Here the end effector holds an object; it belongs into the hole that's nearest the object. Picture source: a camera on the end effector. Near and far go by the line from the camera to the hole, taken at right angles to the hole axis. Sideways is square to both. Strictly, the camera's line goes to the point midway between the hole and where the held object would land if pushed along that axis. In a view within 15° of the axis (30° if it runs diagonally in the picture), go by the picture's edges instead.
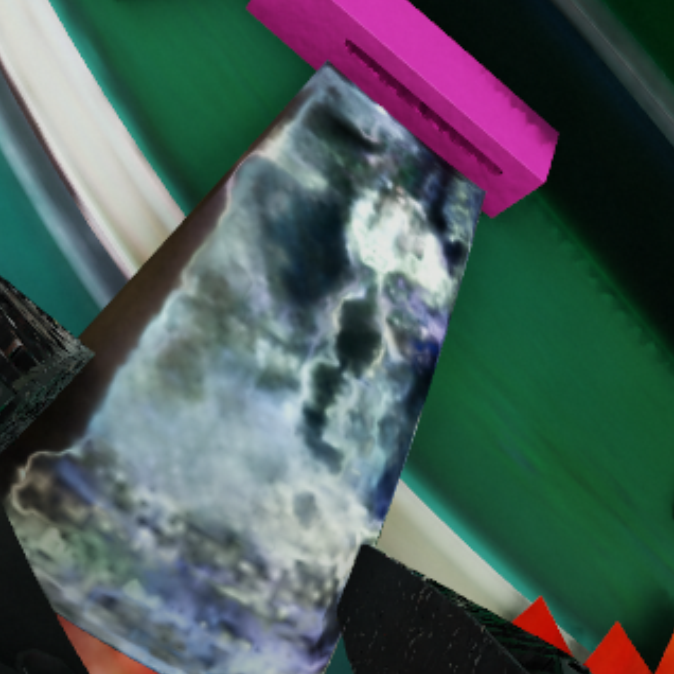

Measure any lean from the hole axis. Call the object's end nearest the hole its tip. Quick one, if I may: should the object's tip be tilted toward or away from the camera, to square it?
Toward
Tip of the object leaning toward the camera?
No
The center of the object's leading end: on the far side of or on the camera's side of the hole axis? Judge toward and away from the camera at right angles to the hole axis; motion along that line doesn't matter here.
far side
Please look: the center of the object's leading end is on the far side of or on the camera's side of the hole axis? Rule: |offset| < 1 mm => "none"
far side
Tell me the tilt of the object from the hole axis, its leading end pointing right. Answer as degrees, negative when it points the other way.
-3
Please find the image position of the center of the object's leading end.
[406, 129]
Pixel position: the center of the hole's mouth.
[423, 110]
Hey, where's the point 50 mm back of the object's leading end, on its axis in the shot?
[367, 205]
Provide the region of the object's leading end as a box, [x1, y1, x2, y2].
[326, 61, 486, 191]
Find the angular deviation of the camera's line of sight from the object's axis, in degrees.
33°
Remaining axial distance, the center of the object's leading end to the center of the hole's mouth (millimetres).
9 mm
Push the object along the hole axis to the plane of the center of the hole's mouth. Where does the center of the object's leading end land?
[414, 116]
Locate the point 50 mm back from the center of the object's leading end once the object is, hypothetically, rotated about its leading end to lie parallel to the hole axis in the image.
[351, 217]
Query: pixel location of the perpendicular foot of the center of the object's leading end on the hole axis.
[415, 122]
